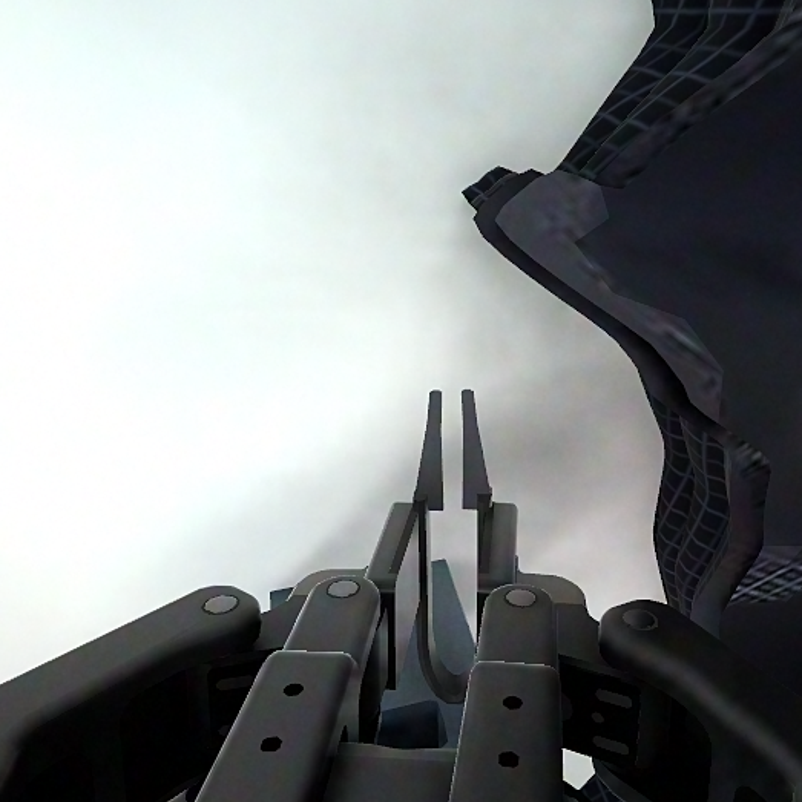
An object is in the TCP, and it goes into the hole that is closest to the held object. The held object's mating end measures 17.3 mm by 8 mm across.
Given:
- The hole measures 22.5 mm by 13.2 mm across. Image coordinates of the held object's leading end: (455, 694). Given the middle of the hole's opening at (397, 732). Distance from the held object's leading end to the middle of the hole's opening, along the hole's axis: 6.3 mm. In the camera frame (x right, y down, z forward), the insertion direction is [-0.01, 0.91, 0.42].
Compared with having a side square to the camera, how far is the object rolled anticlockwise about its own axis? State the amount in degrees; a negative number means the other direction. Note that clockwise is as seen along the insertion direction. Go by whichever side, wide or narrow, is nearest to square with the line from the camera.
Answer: -6
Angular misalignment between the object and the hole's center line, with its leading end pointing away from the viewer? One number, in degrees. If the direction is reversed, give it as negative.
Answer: -9
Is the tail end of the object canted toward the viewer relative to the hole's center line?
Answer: No
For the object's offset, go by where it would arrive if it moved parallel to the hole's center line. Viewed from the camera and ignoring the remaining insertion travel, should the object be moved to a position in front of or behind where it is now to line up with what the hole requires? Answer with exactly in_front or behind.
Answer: in_front
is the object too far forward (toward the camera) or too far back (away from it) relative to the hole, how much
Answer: too far back, 4 mm
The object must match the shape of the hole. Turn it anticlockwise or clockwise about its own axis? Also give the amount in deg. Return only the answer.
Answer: Anticlockwise, 20°
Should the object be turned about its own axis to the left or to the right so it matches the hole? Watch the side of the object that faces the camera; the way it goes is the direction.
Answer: Right
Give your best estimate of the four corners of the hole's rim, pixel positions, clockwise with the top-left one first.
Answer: (346, 719), (437, 697), (450, 745), (353, 770)
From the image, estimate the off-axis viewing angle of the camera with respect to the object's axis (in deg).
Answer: 48°
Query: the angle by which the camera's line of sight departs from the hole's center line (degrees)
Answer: 37°
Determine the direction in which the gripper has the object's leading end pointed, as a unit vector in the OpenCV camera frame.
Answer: [0.00, 0.96, 0.27]
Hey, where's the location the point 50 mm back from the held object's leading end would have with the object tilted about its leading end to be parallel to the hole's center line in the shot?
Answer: (454, 527)
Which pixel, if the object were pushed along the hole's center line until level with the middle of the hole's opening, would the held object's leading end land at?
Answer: (455, 712)
